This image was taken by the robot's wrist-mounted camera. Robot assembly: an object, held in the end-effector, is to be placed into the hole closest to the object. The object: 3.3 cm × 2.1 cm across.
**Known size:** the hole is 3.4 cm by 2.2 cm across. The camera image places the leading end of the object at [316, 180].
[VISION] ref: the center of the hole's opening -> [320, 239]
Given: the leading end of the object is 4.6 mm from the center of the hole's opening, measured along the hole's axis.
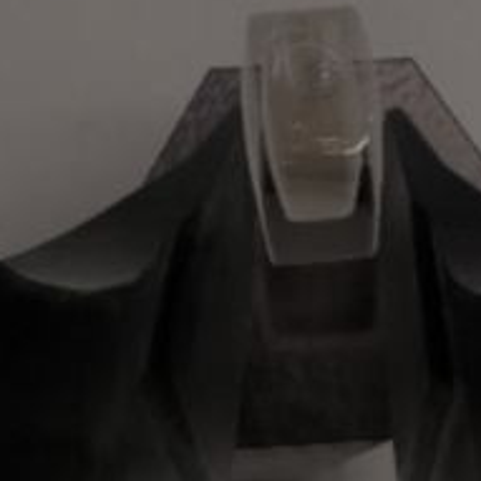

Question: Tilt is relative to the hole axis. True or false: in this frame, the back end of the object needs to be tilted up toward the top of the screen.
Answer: False

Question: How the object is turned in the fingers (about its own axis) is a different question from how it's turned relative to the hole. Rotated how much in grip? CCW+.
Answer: +6°

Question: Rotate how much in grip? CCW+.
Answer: -6°

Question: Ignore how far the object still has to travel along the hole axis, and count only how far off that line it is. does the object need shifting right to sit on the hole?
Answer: yes

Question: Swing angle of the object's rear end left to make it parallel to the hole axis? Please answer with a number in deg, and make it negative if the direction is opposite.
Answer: -2

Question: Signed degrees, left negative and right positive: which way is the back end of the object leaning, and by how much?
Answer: -2°

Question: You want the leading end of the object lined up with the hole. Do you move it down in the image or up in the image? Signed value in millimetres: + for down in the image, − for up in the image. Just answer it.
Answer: +10.5

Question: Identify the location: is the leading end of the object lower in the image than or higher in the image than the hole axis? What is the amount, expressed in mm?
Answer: Higher, 10.5 mm

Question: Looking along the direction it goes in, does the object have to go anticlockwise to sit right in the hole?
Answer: No

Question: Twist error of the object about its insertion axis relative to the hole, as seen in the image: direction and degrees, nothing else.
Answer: counterclockwise 2°
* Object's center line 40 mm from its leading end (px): [307, 60]
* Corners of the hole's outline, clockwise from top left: [259, 155], [371, 148], [385, 329], [265, 337]
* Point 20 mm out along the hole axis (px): [320, 225]
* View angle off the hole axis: 7°
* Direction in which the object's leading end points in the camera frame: [0.02, 0.54, 0.84]
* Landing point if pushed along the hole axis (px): [316, 184]
